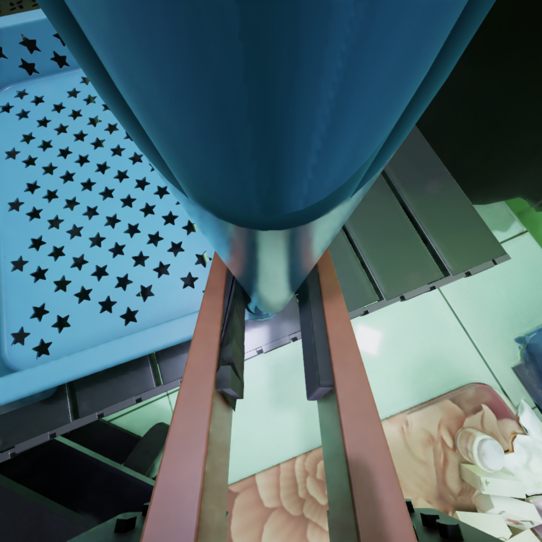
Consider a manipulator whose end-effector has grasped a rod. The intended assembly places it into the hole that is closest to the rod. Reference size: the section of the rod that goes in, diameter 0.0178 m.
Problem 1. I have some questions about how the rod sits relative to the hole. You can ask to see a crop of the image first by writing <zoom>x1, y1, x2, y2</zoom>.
<zoom>210, 240, 320, 350</zoom>
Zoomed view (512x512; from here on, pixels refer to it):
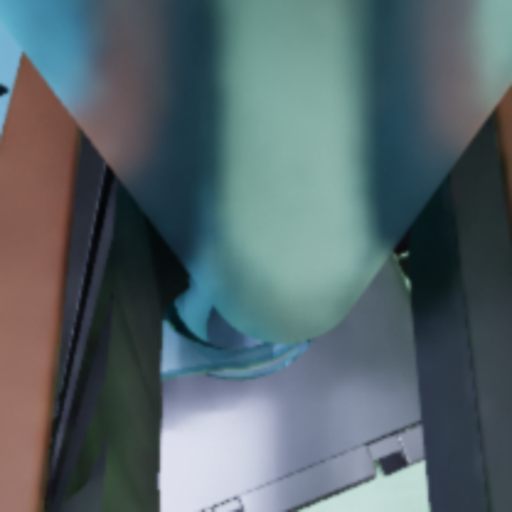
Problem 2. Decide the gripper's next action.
Shift the rod 5.8 mm left and 0.7 mm toward the top of the picture. Then guide it straight in.
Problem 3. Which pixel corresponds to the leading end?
(283, 262)
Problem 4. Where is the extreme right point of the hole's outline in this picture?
(319, 259)
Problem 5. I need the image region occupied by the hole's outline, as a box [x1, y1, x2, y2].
[143, 174, 319, 348]
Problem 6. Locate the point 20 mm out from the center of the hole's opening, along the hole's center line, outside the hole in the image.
(221, 222)
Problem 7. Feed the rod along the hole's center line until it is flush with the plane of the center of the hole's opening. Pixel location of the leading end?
(283, 265)
